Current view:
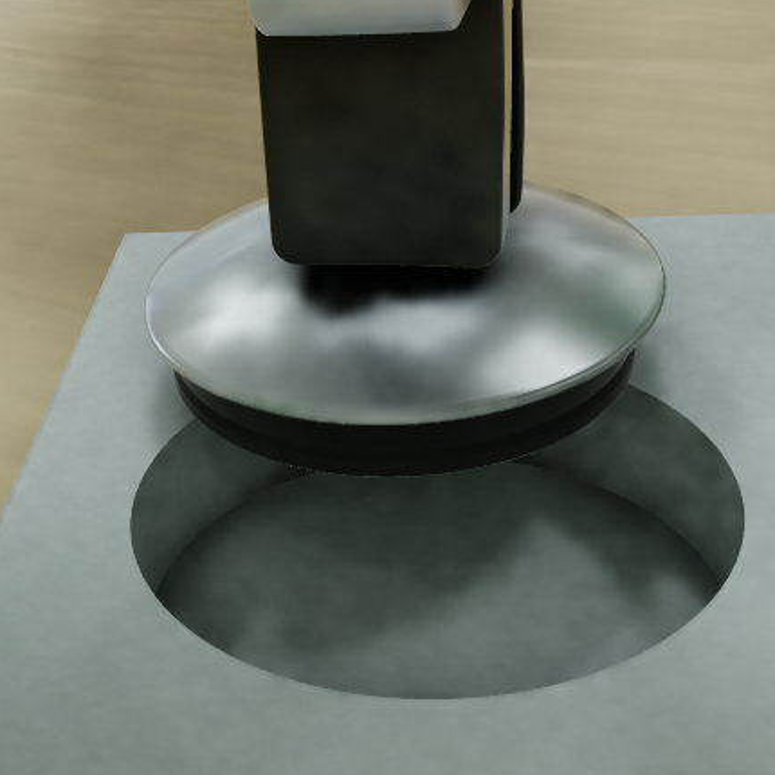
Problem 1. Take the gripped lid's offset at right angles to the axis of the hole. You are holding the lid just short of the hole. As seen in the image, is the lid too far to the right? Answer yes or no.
No
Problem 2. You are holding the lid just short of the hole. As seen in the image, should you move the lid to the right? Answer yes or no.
Yes
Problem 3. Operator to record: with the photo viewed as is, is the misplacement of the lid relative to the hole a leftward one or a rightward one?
Leftward
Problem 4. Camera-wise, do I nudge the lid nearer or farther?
nearer
